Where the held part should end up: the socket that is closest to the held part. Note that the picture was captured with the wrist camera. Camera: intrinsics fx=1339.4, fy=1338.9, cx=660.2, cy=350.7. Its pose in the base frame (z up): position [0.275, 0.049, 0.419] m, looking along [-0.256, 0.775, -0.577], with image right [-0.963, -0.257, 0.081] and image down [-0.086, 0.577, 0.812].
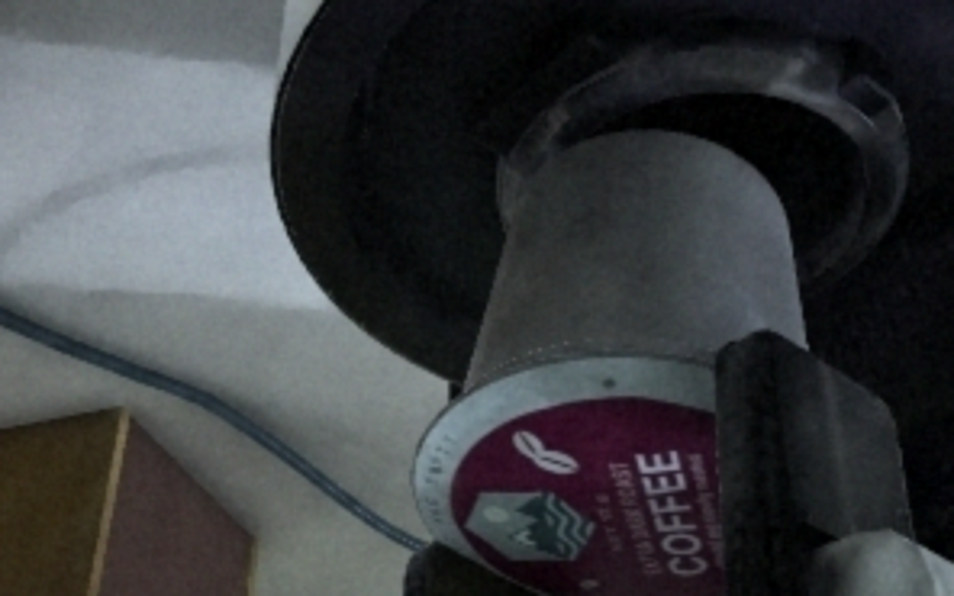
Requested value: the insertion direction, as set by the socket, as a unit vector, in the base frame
[0.00, 0.00, -1.00]

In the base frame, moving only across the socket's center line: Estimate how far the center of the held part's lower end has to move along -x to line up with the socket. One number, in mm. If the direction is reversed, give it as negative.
8.6

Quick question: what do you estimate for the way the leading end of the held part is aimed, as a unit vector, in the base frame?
[-0.15, 0.09, -0.98]

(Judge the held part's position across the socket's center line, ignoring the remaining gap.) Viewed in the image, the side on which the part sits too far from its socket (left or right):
Left

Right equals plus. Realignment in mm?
8.0 mm

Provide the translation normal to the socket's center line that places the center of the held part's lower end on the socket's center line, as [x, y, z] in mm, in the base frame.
[-8.6, 0.3, 0.0]

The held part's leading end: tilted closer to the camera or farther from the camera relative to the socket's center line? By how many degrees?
Farther, 8°

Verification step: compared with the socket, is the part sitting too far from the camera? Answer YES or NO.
NO
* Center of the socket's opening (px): (707, 215)
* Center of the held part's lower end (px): (650, 236)
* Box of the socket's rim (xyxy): [542, 95, 870, 314]
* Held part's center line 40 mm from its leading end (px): (635, 472)
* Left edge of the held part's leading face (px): (515, 242)
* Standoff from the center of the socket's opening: 5.3 mm
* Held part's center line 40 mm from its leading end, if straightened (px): (676, 495)
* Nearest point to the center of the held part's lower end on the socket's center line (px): (711, 244)
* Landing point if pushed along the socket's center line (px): (647, 206)
